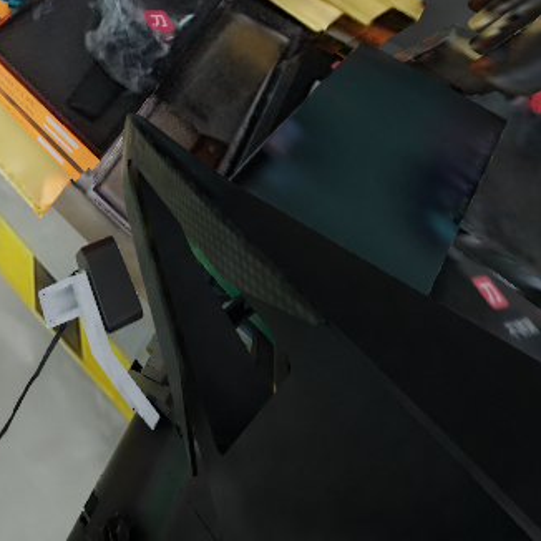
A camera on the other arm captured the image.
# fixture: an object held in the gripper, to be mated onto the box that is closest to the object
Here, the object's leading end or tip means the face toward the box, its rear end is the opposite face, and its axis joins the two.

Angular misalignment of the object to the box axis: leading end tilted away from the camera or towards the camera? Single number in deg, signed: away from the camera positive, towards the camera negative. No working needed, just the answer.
2
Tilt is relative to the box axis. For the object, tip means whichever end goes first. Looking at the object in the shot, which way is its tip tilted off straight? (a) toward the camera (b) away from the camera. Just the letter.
b
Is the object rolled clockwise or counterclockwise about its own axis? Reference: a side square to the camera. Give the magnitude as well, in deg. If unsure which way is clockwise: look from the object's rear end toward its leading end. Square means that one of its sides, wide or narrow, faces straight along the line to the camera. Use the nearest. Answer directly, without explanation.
counterclockwise, 16 deg
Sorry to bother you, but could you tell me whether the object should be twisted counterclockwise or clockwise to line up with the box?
Counterclockwise
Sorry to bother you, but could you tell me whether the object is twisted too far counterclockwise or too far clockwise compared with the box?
Clockwise
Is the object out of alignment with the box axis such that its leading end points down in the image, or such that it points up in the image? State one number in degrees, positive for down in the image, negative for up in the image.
7
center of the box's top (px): [331, 180]
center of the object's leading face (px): [346, 176]
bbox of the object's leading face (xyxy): [175, 50, 485, 428]
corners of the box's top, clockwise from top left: [311, 39], [424, 104], [370, 455], [198, 290]
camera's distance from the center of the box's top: 41.9 cm
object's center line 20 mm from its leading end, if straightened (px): [366, 171]
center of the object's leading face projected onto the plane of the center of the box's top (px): [329, 181]
